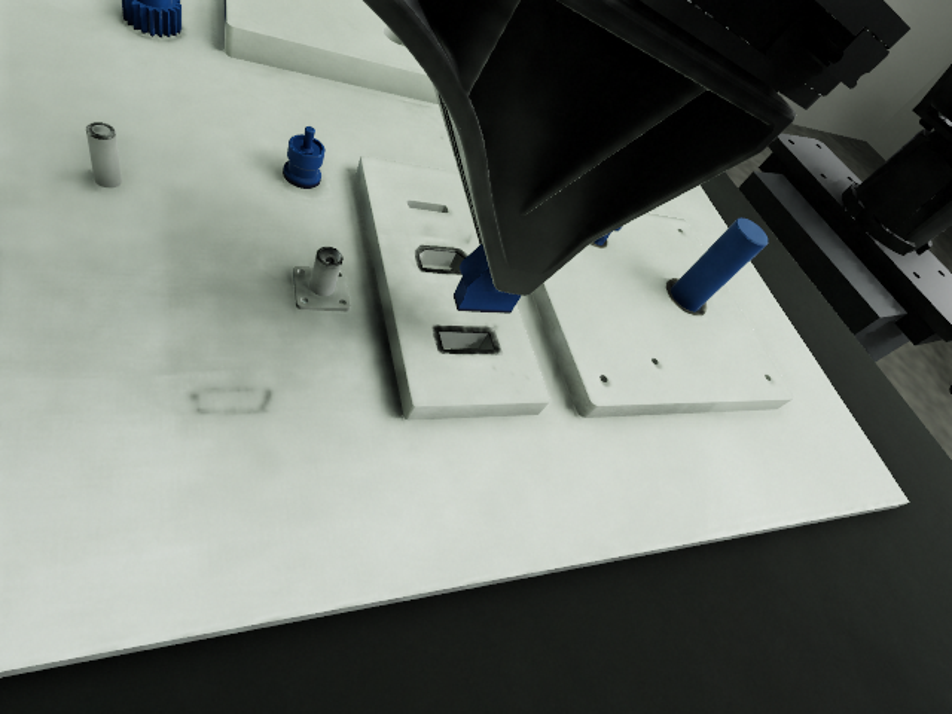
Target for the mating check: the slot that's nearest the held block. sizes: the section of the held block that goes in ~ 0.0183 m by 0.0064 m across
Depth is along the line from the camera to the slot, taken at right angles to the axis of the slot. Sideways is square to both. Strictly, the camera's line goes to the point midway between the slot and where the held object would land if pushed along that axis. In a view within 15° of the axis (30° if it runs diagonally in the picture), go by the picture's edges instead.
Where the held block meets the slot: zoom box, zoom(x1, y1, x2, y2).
zoom(410, 230, 560, 380)
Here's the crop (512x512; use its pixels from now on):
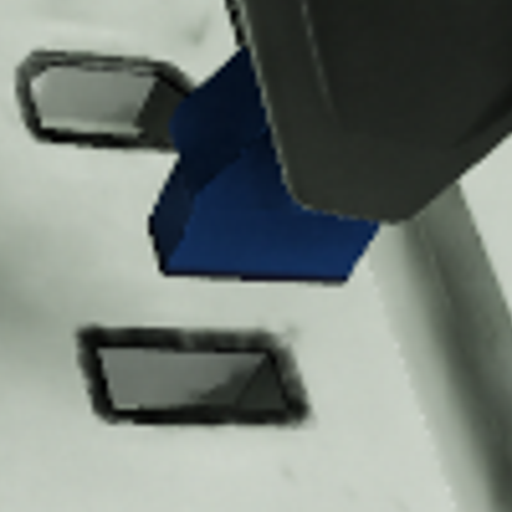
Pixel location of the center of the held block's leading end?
(246, 254)
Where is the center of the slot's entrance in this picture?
(195, 377)
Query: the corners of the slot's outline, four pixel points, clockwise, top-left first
(96, 343), (272, 349), (291, 410), (113, 407)
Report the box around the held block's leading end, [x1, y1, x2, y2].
[145, 222, 345, 285]
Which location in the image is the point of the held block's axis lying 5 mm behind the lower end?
(266, 218)
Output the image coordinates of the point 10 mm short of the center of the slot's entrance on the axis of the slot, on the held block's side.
(233, 315)
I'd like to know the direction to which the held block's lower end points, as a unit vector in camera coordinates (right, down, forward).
[-0.34, 0.57, 0.74]
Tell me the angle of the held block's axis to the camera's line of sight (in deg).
47.0
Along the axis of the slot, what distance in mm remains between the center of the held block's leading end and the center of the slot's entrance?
19.0 mm
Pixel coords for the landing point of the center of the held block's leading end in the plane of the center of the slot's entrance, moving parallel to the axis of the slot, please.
(173, 377)
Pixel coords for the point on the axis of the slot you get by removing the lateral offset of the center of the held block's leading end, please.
(270, 255)
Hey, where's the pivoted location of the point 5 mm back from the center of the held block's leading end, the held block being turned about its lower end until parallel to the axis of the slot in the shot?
(268, 218)
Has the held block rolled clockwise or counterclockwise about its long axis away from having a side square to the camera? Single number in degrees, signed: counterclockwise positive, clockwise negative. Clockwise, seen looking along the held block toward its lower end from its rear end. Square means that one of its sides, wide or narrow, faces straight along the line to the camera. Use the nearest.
35.3
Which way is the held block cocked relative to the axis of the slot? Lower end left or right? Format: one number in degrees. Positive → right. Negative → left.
1.7
